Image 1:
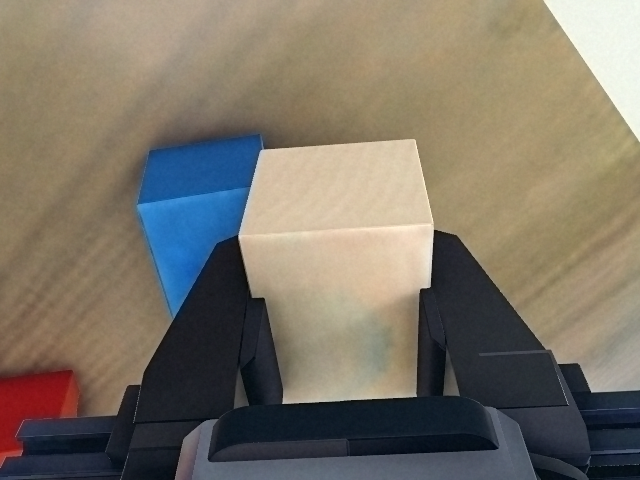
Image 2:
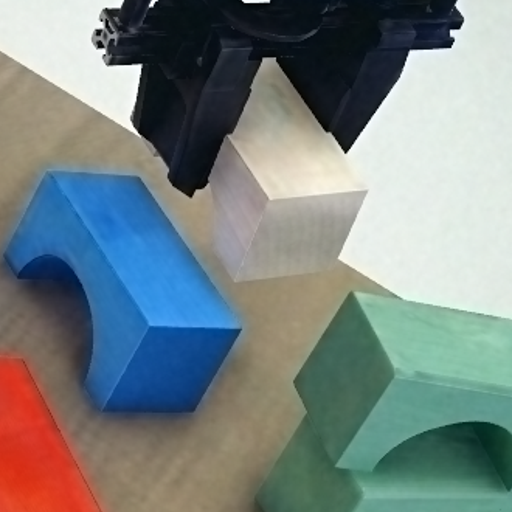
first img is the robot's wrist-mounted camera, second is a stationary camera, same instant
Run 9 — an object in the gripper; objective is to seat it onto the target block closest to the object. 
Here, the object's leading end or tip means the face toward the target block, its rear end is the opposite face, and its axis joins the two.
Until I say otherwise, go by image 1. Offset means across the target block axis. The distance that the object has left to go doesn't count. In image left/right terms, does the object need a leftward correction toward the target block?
Yes
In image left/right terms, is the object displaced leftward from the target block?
No
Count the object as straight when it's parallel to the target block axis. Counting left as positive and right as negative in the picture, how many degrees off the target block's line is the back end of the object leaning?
10.9°
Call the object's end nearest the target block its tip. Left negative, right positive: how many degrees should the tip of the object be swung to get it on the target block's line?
-10.9°
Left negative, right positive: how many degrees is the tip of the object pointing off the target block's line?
10.9°
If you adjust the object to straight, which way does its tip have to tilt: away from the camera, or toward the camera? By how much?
Away from the camera, 2.7 degrees
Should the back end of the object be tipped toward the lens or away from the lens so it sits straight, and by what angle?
Toward the lens, 2.7°
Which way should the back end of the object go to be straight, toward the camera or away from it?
Toward the camera, by 2.7°.
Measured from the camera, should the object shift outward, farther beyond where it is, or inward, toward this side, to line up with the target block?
Outward
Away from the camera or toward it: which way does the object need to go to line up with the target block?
away
